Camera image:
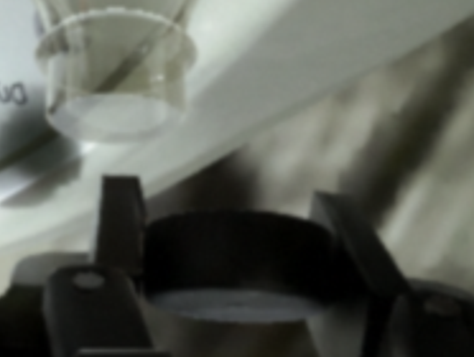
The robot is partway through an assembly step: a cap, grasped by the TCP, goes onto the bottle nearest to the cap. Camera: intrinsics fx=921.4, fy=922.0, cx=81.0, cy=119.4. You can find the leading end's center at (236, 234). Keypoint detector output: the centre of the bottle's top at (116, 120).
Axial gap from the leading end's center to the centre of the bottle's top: 21.6 mm
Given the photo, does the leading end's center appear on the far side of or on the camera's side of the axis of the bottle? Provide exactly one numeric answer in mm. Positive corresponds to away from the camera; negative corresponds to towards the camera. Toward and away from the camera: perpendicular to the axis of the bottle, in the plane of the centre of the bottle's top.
-2.1
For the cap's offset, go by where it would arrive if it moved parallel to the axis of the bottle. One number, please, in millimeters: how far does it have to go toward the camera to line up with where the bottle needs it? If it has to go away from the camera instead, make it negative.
-2.1 mm
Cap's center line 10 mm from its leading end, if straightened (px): (240, 296)
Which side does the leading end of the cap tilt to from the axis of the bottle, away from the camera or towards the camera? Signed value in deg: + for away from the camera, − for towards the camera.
-1.0
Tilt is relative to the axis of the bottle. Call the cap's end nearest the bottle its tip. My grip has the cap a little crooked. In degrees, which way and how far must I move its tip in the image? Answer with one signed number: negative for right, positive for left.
4.0°
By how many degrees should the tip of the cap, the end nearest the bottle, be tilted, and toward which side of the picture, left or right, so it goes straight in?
4.0° to the left
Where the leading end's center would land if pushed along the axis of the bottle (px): (229, 112)
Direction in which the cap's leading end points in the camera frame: [0.08, -0.93, 0.36]
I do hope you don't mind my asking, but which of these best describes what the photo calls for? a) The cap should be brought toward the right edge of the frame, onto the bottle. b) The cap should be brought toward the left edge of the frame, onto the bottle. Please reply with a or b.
b
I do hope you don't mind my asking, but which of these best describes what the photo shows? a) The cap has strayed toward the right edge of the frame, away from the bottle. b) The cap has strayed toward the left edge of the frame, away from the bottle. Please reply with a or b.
a
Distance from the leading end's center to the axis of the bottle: 19.7 mm
